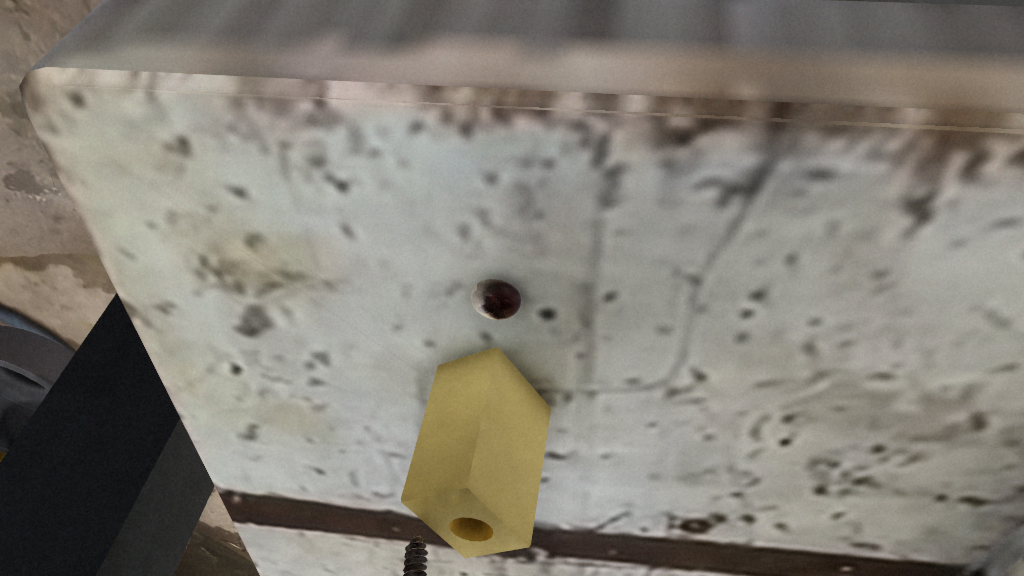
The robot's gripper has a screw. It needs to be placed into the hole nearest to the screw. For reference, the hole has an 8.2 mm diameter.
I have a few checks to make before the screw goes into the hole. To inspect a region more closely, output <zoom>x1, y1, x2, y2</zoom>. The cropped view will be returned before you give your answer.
<zoom>310, 356, 530, 576</zoom>
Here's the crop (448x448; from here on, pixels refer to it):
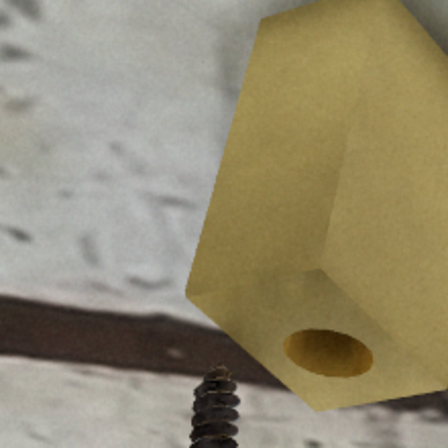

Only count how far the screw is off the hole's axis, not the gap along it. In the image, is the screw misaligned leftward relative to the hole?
Yes

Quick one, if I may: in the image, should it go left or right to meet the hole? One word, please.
right

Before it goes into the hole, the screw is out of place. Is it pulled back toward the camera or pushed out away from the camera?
Pushed out

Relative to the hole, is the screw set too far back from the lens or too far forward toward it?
Too far back from the lens, 5.9 mm.

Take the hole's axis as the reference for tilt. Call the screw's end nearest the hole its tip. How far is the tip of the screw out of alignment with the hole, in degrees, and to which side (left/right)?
9 degrees, left

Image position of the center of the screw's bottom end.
(217, 365)

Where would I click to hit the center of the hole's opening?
(328, 353)

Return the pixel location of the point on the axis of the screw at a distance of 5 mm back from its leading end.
(213, 416)

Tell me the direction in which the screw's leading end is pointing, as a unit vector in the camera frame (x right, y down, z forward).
[-0.01, -0.71, 0.71]

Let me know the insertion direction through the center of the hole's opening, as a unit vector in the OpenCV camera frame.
[0.15, -0.70, 0.70]

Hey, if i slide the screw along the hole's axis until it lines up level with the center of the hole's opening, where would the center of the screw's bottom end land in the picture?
(218, 361)
